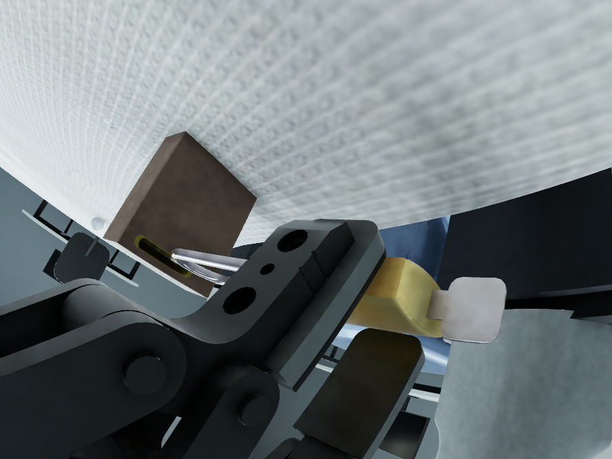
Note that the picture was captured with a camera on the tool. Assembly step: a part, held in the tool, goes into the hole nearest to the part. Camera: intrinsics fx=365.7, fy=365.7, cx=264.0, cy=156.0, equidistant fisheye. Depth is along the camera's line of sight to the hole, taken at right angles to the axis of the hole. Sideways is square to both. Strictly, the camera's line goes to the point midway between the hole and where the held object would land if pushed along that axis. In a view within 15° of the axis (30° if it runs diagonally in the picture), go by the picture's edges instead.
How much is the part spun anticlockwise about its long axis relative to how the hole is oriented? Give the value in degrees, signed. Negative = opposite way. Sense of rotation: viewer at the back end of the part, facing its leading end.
1.7

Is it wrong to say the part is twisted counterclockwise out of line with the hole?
No

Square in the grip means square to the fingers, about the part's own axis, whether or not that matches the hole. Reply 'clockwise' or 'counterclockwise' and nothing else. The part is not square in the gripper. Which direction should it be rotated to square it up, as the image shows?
clockwise

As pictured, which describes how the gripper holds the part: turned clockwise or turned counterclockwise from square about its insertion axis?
It's held turned counterclockwise from square.

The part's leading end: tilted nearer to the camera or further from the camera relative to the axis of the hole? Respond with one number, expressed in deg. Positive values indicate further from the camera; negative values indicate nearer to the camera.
-1.4

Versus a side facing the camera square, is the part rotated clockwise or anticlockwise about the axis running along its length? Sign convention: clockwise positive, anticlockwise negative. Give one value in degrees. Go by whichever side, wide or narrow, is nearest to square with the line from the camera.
14.9

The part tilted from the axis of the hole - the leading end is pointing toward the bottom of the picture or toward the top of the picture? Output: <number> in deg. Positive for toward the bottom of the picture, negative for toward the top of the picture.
1.0

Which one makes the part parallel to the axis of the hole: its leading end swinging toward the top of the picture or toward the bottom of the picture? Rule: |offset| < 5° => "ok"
ok

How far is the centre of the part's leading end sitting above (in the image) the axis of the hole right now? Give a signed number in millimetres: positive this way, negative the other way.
-0.3
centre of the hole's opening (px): (164, 257)
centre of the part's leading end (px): (185, 264)
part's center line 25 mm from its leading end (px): (220, 272)
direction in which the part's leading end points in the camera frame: [-0.69, 0.11, 0.71]
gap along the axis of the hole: 20.5 mm
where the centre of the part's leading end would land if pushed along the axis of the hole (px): (164, 258)
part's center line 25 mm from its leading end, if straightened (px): (218, 272)
